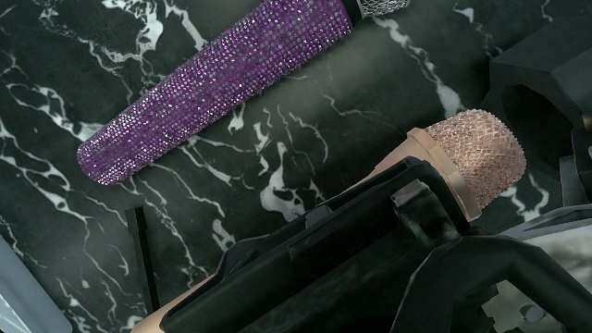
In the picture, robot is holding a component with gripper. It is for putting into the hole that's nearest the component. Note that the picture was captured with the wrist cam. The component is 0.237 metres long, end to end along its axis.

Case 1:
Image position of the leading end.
(503, 136)
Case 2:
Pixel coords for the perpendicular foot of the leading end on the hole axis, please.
(505, 149)
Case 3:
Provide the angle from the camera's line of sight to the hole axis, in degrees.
68
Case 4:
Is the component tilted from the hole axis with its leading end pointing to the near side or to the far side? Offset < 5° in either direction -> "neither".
neither
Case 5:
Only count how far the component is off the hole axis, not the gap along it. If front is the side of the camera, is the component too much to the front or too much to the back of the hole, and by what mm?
Too much to the front, 9.4 mm.
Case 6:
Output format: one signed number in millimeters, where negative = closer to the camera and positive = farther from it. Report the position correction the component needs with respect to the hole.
9.4
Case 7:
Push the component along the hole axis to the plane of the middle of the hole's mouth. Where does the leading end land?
(539, 115)
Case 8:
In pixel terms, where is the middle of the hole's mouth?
(539, 129)
